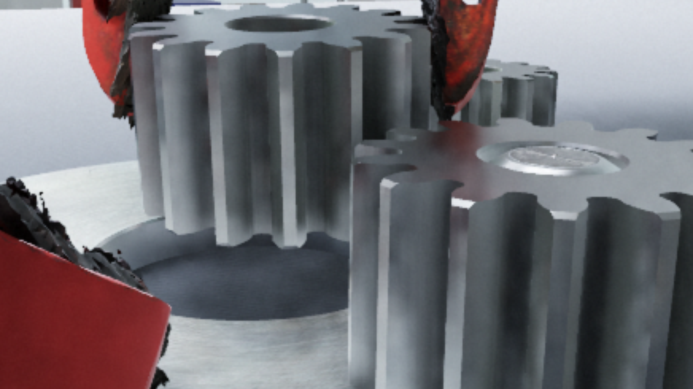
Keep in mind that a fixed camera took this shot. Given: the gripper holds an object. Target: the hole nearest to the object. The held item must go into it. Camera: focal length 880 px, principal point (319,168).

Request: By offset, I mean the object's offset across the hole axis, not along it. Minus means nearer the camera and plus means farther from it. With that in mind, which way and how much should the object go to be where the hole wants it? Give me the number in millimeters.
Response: +5 mm
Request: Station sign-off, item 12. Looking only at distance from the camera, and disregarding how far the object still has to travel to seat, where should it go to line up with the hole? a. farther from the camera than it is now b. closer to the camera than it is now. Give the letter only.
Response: a
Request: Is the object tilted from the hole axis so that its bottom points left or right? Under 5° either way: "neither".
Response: neither
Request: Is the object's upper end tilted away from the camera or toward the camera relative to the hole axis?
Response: toward
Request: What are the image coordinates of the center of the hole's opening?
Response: (254,252)
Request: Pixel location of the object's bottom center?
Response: (285,193)
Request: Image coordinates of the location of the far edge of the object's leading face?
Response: (282,151)
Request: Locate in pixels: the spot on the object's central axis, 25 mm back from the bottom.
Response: (280,25)
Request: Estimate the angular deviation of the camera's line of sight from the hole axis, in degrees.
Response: 70°
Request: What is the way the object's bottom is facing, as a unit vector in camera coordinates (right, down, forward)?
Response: [0.02, 0.95, 0.31]
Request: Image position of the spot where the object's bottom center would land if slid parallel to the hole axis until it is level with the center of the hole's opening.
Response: (285,262)
